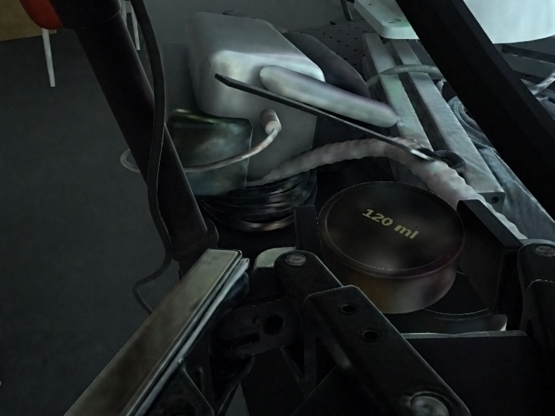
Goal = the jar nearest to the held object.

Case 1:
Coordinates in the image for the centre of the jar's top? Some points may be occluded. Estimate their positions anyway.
[445, 268]
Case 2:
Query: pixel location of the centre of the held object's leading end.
[384, 259]
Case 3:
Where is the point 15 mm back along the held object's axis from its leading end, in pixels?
[389, 226]
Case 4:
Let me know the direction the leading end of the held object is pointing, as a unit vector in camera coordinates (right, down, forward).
[0.03, 0.79, 0.61]
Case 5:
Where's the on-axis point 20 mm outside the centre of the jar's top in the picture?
[451, 220]
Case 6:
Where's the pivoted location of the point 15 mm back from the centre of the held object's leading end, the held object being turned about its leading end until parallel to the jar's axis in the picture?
[386, 223]
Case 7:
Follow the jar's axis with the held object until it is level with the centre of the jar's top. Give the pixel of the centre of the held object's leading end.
[384, 265]
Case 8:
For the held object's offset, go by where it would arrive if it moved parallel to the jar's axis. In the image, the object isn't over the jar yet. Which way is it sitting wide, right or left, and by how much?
Left, 20.3 mm
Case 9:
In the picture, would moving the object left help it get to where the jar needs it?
No
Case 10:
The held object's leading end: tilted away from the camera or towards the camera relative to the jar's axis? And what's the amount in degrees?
away, 4 degrees
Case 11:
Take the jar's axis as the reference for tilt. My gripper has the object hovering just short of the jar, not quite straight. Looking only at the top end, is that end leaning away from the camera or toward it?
Toward the camera.
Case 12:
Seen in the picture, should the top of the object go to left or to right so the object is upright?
left
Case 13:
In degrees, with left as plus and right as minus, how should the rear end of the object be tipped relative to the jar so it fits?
+4°
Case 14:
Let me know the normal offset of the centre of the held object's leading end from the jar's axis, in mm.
20.5 mm
